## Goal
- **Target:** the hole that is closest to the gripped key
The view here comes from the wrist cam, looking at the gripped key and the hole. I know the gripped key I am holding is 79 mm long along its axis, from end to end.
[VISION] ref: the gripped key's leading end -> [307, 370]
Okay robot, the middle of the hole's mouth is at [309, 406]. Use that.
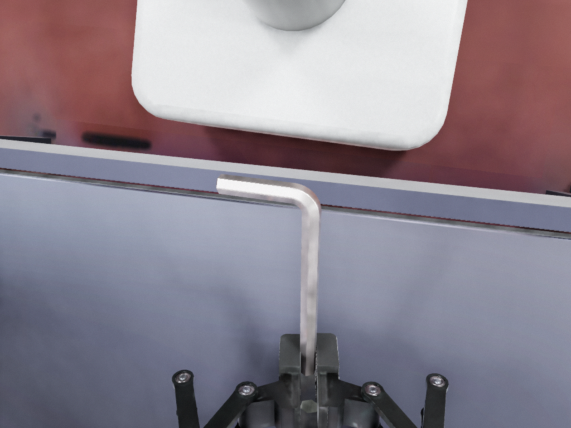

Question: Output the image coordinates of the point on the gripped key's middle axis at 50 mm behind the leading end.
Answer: [310, 266]
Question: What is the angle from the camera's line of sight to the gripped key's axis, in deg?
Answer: 40 deg
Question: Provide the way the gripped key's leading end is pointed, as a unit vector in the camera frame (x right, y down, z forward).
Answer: [0.01, 0.85, 0.53]
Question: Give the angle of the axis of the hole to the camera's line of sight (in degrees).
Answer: 48 deg
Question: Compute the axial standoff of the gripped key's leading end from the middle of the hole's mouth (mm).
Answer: 12.7 mm
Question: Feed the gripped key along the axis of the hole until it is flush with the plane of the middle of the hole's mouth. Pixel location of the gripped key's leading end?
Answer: [304, 397]
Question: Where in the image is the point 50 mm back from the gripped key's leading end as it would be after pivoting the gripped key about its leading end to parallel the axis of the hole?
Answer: [319, 250]
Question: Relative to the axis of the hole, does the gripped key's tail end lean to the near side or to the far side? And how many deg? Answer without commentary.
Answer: near side, 12 deg
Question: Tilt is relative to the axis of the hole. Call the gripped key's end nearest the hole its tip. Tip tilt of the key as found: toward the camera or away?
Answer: As found, the tip is tilted 12° away from the camera.
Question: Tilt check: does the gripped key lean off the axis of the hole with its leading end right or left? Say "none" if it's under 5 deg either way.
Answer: none
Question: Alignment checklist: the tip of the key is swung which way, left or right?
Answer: right
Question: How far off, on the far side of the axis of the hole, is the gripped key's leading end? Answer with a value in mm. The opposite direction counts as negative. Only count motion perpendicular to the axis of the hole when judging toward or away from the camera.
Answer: +4.5
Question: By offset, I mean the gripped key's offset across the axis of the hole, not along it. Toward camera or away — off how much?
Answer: 4.5 mm away from the camera.
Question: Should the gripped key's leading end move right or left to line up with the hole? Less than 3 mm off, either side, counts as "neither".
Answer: neither
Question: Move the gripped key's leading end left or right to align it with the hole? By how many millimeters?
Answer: right, 2.2 mm
